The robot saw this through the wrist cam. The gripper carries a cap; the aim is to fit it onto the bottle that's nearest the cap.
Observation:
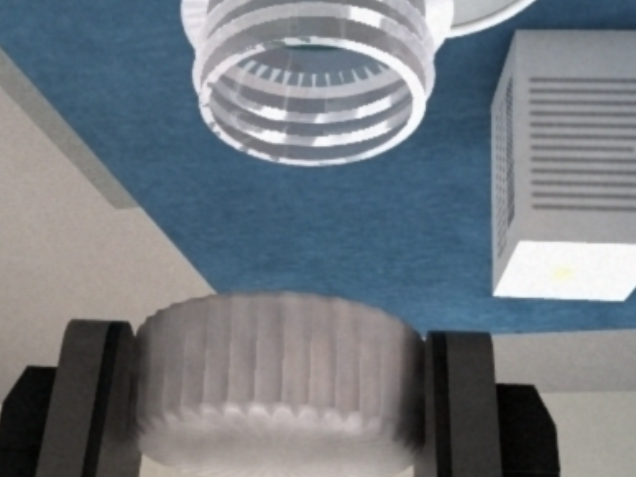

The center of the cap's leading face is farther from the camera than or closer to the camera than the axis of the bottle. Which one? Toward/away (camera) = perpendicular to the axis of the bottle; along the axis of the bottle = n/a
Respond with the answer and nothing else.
Farther
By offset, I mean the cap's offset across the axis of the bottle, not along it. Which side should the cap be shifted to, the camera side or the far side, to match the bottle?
The camera side, 2 mm.
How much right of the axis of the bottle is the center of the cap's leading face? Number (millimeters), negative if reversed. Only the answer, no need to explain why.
-2
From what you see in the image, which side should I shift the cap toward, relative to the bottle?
The right
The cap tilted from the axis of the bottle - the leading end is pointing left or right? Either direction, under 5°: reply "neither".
neither
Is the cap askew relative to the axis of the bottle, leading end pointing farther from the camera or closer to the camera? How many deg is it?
1° farther
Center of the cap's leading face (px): (279, 348)
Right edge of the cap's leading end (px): (426, 355)
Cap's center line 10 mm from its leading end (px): (275, 424)
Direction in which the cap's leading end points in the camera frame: [0.07, -0.94, 0.32]
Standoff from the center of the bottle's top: 33 mm
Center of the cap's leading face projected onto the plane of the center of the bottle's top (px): (294, 118)
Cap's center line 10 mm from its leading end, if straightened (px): (274, 425)
